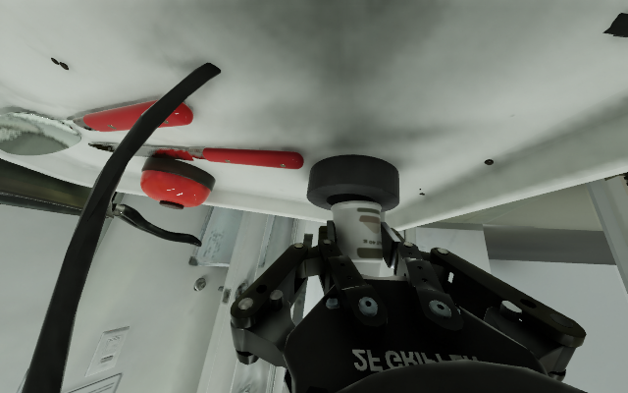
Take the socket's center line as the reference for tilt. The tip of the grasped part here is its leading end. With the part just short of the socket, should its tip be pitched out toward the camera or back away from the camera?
Back away from the camera
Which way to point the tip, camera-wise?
Away from the camera.
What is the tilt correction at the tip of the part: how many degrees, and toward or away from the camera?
2.2° away from the camera
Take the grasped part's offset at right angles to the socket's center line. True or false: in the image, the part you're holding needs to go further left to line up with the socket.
True
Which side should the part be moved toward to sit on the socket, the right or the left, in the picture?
left
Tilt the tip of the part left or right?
Right
